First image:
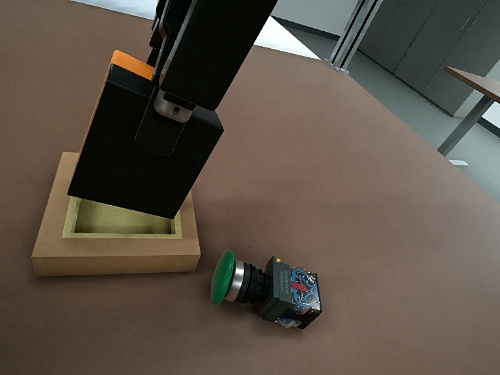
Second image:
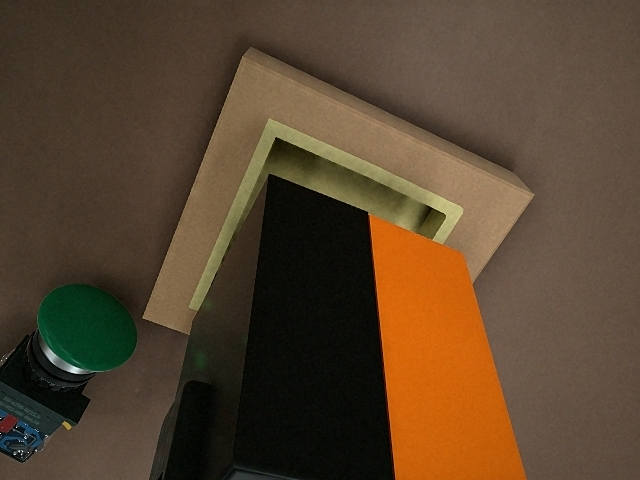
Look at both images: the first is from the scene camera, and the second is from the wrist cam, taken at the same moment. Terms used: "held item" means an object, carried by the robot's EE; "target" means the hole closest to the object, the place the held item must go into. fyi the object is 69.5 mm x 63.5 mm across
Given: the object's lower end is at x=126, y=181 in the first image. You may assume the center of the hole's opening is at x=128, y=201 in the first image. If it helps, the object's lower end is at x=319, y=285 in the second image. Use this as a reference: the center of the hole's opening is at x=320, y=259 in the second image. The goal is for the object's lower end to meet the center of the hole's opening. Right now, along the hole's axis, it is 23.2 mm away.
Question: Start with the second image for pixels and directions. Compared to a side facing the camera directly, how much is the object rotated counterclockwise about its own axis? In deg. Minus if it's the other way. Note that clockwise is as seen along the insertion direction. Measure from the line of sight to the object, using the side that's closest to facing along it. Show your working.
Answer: Across its leading end, its midline runs from x=226, y=254 to x=403, y=313
Square to the camera, that would run from x=221, y=285 to x=417, y=286
So it's rolled about 26° clockwise
So: -26

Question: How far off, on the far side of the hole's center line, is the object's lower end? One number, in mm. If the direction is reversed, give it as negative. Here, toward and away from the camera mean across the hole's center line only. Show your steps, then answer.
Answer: The second image: leading end at x=319, y=285, hole at x=320, y=259
The first image: leading end at x=126, y=181, hole at x=128, y=201
Let g be the gap along the axis, d the offset away from the second image's camera, and s the offset to the right in the second image
s ≈ -0.5 mm
In the second image it looks 8.3 mm out along the axis: 0.49 g + 0.87 d = 8.3
In the first image it looks 14.7 mm out along the axis: 0.7 g + 0.33 d + 0.63 s = 14.7
Solving: g = 23.1 mm, d = -3.5 mm
So: -3.5

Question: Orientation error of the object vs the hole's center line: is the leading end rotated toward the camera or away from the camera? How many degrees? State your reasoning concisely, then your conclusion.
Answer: Leading end at x=319, y=285
50 mm back along its center line: x=318, y=432
If it were straight, that would be at x=320, y=397
The difference has a component of 40.6 px away from the camera
At about 3.01 px/mm, that's 40.6 / 3.01 = 13.5 mm
Its rear end leans asin(13.5 / 50) = 16° that way, so its leading end points toward the camera
So: 16 degrees toward

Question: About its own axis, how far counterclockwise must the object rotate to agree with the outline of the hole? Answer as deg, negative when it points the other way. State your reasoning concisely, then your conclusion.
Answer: Across its leading end, its midline runs from x=226, y=254 to x=403, y=313
Matched to the hole, that would run from x=225, y=255 to x=404, y=312
So it's rolled about 1° clockwise
So: +1

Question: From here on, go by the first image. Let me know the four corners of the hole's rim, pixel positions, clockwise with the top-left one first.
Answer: x=83, y=170, x=170, y=178, x=176, y=234, x=70, y=232

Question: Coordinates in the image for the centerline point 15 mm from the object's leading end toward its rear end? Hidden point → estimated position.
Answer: x=133, y=165

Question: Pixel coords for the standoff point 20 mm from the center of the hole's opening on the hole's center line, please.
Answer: x=130, y=183

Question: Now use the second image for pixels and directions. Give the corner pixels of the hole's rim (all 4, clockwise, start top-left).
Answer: x=276, y=135, x=448, y=213, x=356, y=359, x=203, y=302

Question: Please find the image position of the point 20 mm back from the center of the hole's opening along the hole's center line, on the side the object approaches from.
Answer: x=321, y=289

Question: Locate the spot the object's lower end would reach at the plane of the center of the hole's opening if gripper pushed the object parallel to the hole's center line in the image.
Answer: x=319, y=251

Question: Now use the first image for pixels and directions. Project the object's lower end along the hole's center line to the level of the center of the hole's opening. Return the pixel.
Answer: x=124, y=202
